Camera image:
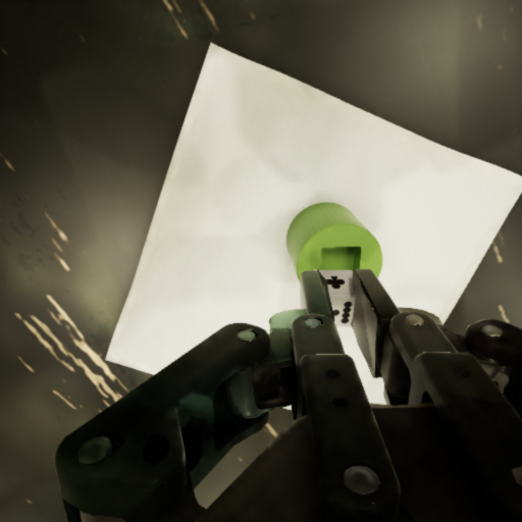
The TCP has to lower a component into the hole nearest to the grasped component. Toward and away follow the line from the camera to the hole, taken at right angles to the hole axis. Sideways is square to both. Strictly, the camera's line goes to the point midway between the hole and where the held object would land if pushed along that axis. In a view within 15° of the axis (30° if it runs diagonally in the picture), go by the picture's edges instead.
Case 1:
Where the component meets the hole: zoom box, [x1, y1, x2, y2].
[260, 220, 400, 360]
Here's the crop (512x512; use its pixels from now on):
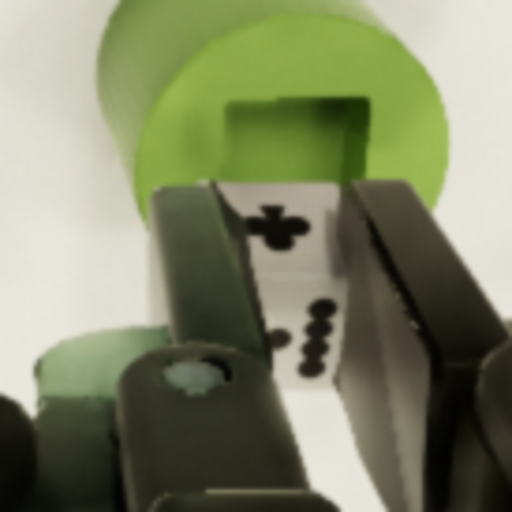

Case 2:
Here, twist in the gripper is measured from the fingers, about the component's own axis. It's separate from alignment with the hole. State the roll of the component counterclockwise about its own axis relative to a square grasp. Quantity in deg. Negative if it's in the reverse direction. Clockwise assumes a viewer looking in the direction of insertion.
-1

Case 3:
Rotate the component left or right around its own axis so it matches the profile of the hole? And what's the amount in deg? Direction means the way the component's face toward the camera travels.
left, 1 degree

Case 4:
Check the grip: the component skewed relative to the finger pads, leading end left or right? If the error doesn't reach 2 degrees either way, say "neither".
neither

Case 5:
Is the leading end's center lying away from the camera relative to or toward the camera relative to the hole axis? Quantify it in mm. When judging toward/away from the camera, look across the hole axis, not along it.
toward, 4.4 mm

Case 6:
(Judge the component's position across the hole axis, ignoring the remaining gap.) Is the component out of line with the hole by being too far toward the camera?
Yes

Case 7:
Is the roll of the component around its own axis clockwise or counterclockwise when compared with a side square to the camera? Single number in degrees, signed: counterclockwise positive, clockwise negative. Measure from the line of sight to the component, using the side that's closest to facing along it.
-15

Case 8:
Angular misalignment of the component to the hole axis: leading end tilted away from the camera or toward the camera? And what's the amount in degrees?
toward, 11 degrees

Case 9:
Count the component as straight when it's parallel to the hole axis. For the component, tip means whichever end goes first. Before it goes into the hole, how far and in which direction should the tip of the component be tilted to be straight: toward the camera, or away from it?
11° away from the camera

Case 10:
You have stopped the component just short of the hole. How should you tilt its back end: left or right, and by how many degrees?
Right, 11°

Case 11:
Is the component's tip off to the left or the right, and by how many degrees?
The right, 11°

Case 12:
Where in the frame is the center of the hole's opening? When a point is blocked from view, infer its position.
(294, 167)

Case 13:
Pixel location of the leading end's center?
(256, 235)

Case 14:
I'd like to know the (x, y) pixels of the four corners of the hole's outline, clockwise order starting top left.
(225, 100), (372, 95), (360, 231), (218, 238)

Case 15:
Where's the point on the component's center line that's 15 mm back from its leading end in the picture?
(277, 334)

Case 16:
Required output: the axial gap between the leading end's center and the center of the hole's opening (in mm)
17.5 mm

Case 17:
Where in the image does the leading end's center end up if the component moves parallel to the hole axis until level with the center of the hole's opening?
(222, 169)

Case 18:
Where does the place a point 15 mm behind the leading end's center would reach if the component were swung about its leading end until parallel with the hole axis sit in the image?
(291, 301)
